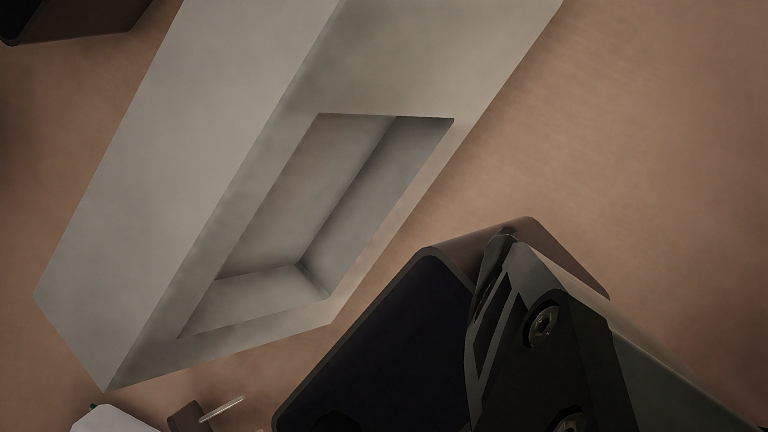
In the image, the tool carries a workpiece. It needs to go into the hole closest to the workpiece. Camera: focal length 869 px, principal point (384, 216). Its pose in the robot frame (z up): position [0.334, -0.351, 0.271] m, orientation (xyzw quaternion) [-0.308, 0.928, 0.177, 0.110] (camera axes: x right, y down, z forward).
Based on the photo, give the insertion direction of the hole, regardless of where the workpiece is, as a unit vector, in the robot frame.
[0.96, 0.00, -0.29]
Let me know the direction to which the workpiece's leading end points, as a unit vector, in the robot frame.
[0.97, -0.08, -0.23]
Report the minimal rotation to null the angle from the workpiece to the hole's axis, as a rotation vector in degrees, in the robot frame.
[1, 3, 4]
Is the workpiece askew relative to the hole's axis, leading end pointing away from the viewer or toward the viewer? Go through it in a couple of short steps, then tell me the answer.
Leading end at (402, 310)
10 mm back along its center line: (433, 345)
If it were straight, that would be at (434, 344)
The difference has a component of 0.9 px away from the viewer
At about 1.06 px/mm, that's 0.9 / 1.06 = 0.8 mm
Its tail end leans asin(0.8 / 10) = 5° that way, so its leading end points toward the viewer
=> toward
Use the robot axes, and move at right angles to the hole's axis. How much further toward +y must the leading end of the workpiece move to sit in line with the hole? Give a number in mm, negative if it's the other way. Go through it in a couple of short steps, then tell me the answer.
Move to the right ≈ 1.0 mm, along [-0.14, -0.88, -0.46]
Move away from the viewer ≈ 0.3 mm, along [-0.26, 0.48, -0.84]
y: 1.0 × -0.88 + 0.3 × 0.48 = -0.7 mm
=> -0.7
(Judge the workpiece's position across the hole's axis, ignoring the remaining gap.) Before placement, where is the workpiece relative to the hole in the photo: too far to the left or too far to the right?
It's too far to the left.
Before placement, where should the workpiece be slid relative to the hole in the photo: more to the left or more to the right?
It should be slid more to the right.
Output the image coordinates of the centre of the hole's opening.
(324, 222)
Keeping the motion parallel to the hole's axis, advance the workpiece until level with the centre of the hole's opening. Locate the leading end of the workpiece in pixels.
(320, 225)
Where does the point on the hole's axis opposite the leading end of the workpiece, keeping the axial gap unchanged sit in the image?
(405, 307)
